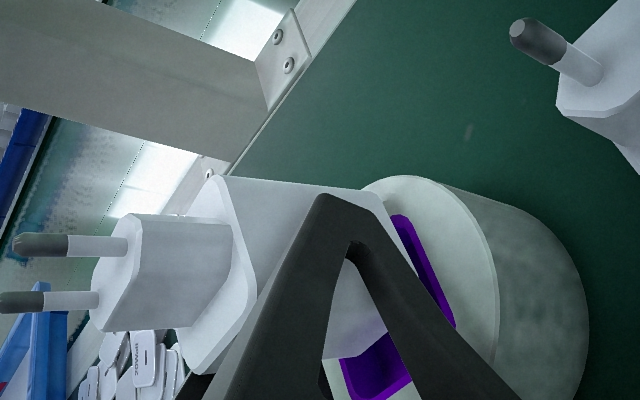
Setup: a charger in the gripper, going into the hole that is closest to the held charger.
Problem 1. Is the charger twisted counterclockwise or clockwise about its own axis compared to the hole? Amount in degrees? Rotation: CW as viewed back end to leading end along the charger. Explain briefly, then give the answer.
Across its leading end, its midline runs from (339, 221) to (388, 333)
Matched to the hole, that would run from (338, 222) to (388, 332)
So it's rolled about 1° clockwise
So: clockwise, 1 degree

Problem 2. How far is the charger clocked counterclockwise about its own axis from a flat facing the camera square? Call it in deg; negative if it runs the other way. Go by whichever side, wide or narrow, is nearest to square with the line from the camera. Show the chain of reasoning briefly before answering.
Across its leading end, its midline runs from (339, 221) to (388, 333)
Square to the camera, that would run from (361, 208) to (363, 341)
So it's rolled about 33° counterclockwise
So: +33

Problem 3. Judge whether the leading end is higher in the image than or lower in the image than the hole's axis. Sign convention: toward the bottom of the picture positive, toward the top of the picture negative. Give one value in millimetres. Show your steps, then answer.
Leading end at (362, 273), hole at (379, 310)
Gap along the axis ≈ 4.9 mm
Pushed straight in, it lands at (376, 276)
Its miss has a component of 33.6 px toward the top of the picture
Scale that way ≈ 4.0 px/mm
Offset = 33.6 / 4.0 = 8.4 mm
So: -8.4

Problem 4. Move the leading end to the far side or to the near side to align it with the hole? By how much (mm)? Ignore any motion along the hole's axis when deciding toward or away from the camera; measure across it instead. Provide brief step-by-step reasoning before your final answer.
Leading end at (362, 273), hole at (379, 310)
Gap along the axis ≈ 4.9 mm
Pushed straight in, it lands at (376, 276)
Its miss has a component of 7.7 px to the far side
Scale that way ≈ 2.69 px/mm
Offset = 7.7 / 2.69 = 2.9 mm
So: near side, 2.9 mm

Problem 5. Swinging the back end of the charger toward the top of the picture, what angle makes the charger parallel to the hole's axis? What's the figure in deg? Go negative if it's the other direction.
+7

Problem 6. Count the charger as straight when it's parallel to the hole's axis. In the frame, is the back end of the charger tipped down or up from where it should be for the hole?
down
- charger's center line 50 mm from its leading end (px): (173, 274)
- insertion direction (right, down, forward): [0.79, 0.20, 0.58]
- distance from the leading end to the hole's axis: 8.9 mm
